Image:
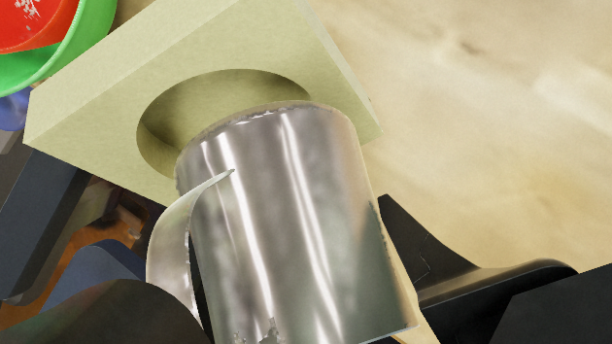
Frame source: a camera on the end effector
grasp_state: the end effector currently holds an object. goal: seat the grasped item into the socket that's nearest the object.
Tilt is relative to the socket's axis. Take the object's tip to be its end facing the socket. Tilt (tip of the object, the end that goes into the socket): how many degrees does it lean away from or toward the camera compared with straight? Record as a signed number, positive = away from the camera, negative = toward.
-9°
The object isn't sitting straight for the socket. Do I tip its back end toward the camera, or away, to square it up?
Toward
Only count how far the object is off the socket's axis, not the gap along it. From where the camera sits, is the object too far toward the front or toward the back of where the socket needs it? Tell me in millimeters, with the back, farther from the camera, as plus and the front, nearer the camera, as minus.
-5.9 mm
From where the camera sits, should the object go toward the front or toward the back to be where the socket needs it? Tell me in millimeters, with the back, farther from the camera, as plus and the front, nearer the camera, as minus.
+5.9 mm
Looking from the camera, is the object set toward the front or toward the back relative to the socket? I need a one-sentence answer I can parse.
It is set toward the front.
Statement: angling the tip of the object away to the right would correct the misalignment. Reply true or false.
true
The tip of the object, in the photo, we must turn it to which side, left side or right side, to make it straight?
right
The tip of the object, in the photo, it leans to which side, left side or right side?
left
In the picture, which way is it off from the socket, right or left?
right
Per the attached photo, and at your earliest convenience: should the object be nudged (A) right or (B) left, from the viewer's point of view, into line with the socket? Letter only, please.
B
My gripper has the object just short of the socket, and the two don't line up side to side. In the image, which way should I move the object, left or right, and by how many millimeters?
Left, 12.7 mm
